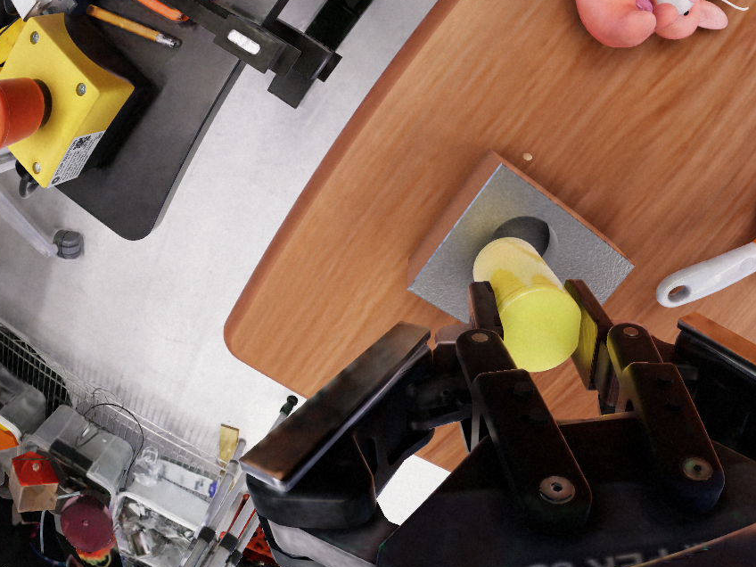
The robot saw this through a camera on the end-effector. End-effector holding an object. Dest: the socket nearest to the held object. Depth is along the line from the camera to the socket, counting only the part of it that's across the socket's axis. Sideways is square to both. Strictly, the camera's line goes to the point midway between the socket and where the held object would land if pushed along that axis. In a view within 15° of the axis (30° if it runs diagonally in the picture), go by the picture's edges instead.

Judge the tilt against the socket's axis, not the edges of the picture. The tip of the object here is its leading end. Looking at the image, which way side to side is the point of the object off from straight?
Left
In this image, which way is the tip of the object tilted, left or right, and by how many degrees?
Left, 2 degrees
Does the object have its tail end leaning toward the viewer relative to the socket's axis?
Yes
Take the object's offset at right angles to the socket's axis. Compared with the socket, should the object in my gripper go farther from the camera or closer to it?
It should go closer to the camera.
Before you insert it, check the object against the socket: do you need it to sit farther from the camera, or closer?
Closer
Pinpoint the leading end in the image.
[507, 270]
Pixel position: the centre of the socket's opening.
[523, 251]
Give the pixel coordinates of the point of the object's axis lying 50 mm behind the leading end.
[532, 319]
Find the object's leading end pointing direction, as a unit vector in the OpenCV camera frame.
[-0.04, -0.35, 0.94]
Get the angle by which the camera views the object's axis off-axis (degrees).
21°
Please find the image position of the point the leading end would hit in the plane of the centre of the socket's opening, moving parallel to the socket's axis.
[504, 263]
